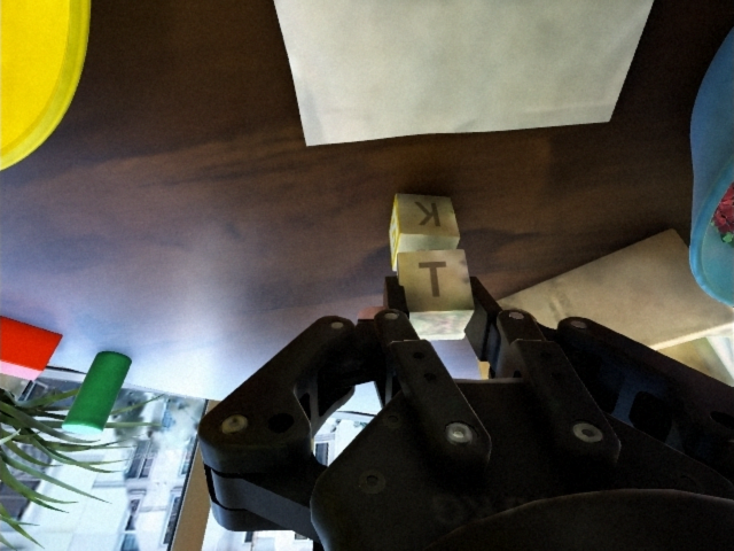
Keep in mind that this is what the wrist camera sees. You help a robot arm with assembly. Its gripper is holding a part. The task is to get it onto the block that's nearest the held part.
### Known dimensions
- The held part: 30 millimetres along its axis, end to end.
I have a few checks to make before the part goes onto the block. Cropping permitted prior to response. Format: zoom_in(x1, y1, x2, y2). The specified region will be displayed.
zoom_in(360, 190, 520, 350)
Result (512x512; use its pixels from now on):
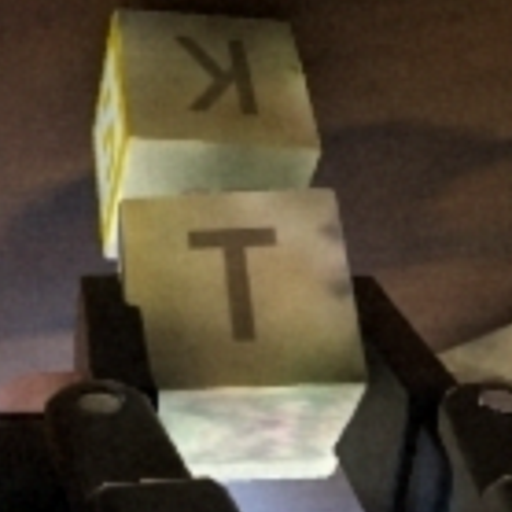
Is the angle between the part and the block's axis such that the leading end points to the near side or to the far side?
near side
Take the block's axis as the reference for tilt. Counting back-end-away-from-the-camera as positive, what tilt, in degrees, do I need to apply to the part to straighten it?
-5 degrees
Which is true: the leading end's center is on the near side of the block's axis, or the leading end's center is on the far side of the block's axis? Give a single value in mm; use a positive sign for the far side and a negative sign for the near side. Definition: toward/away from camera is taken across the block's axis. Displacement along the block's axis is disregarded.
-2
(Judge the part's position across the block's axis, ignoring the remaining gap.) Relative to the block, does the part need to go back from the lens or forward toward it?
Back from the lens, 2 mm.
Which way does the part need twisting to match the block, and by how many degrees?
Clockwise, 8°
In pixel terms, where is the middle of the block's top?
(207, 208)
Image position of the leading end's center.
(217, 250)
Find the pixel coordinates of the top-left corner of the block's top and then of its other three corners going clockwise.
(127, 137), (326, 147), (277, 271), (102, 264)
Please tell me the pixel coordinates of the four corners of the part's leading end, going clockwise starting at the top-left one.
(117, 193), (336, 184), (305, 299), (115, 306)
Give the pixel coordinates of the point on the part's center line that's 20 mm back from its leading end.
(231, 369)
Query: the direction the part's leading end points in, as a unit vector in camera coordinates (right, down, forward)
[-0.01, -0.84, 0.54]
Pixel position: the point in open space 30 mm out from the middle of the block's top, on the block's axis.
(230, 370)
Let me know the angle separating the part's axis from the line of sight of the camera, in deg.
57°
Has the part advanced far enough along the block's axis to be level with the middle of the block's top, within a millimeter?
no
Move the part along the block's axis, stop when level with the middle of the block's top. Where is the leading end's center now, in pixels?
(210, 197)
